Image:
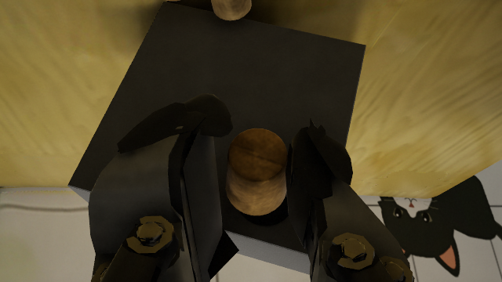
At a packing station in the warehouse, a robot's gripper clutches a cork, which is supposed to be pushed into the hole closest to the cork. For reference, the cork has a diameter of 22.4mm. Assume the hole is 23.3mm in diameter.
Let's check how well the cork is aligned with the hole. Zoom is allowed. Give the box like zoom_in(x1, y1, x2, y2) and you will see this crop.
zoom_in(190, 100, 340, 250)
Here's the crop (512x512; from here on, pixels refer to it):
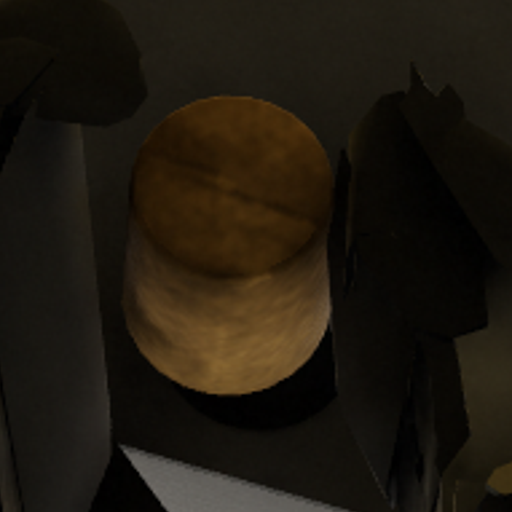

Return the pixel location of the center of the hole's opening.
[258, 330]

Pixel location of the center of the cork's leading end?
[226, 293]

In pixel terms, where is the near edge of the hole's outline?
[253, 431]

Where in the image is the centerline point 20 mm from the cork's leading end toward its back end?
[230, 226]

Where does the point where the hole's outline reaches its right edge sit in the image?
[360, 336]

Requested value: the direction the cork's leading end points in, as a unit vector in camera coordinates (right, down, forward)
[0.00, 0.41, 0.91]

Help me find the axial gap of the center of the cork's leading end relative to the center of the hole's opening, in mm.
12.5

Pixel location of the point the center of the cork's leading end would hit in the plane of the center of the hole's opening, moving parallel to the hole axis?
[226, 330]

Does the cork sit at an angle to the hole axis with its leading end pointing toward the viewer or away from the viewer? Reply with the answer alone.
away

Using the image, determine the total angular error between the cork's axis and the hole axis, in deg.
1.9
